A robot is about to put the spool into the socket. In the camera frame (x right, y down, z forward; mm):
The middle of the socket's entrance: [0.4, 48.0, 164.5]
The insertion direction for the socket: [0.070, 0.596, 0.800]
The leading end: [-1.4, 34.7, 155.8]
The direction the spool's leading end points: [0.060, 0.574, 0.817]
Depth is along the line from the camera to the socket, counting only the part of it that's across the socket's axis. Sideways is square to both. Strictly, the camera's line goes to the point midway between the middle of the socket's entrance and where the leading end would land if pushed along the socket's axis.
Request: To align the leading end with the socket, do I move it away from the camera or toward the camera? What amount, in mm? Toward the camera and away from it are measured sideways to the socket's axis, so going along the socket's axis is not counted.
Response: Toward, 5.5 mm

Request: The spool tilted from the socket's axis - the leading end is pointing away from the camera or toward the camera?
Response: Away

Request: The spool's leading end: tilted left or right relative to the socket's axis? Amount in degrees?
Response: 0 degrees
